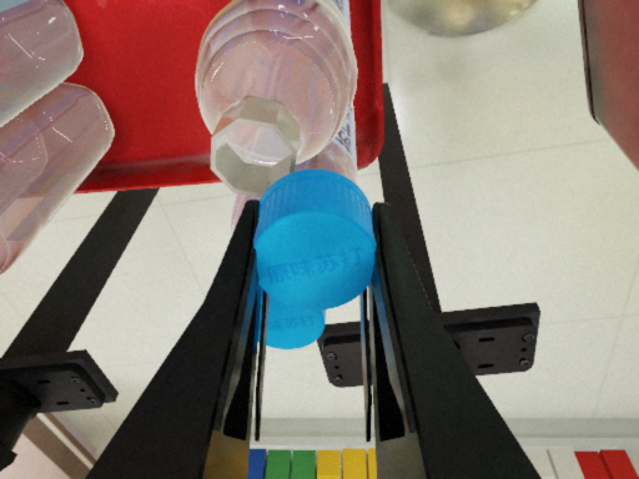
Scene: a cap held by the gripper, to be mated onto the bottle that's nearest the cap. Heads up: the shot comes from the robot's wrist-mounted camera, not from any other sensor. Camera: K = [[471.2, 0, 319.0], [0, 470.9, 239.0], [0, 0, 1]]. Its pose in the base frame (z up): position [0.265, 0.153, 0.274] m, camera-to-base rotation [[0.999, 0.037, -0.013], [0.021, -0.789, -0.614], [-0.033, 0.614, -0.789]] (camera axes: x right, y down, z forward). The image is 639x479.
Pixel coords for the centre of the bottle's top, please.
(253, 160)
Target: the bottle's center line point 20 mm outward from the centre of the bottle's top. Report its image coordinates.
(241, 199)
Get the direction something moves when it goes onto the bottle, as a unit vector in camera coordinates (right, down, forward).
[0.03, -0.61, 0.79]
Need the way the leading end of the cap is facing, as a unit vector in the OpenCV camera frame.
[-0.02, -0.57, 0.82]
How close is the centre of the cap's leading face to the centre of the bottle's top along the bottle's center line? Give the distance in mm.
14.9 mm
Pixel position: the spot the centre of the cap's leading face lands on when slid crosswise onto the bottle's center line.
(244, 188)
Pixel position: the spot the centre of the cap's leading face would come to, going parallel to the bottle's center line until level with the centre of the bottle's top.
(316, 192)
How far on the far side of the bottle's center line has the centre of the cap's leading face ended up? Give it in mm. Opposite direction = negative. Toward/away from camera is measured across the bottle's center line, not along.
+6.5
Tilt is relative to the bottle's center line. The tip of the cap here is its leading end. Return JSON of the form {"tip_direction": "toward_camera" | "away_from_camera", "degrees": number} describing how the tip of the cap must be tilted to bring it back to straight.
{"tip_direction": "toward_camera", "degrees": 3.9}
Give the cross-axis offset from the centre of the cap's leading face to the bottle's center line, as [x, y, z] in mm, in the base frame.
[-17.9, 9.7, 0.0]
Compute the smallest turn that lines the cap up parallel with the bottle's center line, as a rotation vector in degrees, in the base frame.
[3, -3, 0]
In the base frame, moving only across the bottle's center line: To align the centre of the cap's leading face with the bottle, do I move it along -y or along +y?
+y
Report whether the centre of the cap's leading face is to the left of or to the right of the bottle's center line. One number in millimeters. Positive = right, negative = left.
+19.3
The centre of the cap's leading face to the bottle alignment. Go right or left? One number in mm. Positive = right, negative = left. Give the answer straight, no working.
-19.3
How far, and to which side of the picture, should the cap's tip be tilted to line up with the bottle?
2.3° to the right
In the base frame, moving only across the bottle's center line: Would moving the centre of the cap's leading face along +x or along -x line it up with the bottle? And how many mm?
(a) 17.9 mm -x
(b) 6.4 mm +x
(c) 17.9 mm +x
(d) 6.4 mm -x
a
